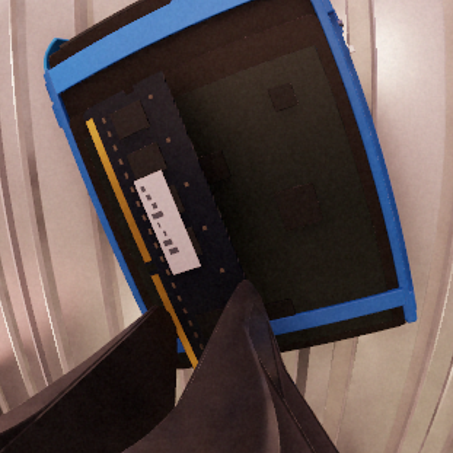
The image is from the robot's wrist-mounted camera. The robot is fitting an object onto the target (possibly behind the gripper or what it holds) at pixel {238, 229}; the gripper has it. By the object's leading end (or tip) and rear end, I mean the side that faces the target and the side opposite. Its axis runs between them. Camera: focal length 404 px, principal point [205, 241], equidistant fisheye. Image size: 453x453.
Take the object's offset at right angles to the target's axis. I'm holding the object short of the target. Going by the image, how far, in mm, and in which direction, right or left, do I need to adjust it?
8.6 mm, right
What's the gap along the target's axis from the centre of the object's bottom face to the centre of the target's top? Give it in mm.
19.2 mm
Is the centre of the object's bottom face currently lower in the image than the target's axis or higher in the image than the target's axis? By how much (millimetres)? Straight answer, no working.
Lower, 12.9 mm
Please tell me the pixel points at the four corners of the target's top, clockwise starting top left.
[71, 144], [331, 38], [408, 318], [169, 366]
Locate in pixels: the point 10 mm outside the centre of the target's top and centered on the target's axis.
[233, 238]
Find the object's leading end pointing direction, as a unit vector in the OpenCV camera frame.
[0.23, -0.28, 0.93]
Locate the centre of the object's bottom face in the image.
[201, 281]
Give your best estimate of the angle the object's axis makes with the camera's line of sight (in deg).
26 deg
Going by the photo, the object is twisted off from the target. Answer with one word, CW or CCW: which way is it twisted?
CCW
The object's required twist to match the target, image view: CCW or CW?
CW
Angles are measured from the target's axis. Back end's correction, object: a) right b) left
b
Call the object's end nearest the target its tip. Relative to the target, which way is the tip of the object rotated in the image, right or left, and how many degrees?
Left, 2 degrees
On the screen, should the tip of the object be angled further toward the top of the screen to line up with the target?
Yes
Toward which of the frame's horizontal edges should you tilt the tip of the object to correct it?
Toward the top edge
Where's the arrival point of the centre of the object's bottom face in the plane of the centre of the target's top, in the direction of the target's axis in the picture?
[215, 260]
